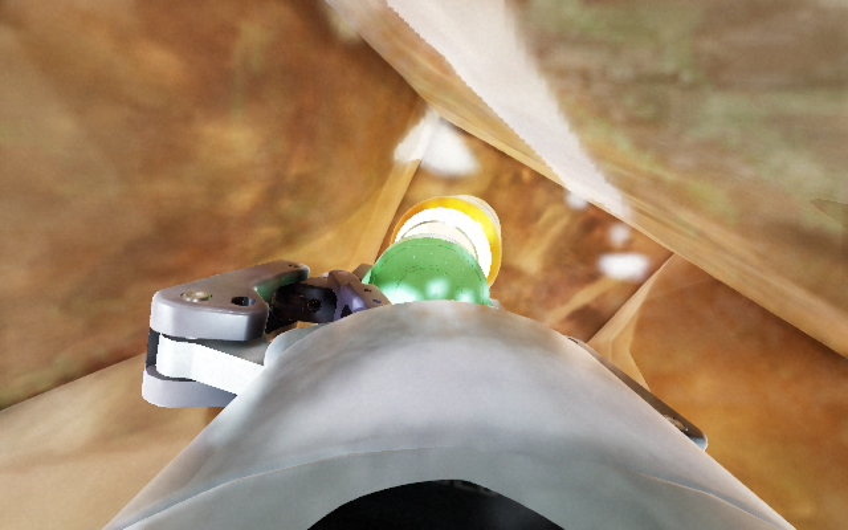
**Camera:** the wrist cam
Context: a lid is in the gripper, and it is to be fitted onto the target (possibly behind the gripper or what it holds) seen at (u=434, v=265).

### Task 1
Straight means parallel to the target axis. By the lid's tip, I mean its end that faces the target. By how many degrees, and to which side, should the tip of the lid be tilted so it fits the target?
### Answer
13.4° to the right
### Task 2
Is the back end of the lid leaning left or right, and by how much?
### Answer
Right, 13.4°
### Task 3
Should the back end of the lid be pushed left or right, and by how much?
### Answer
Left, 13.4°
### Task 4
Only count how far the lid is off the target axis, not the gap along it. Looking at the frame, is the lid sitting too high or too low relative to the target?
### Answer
Too low
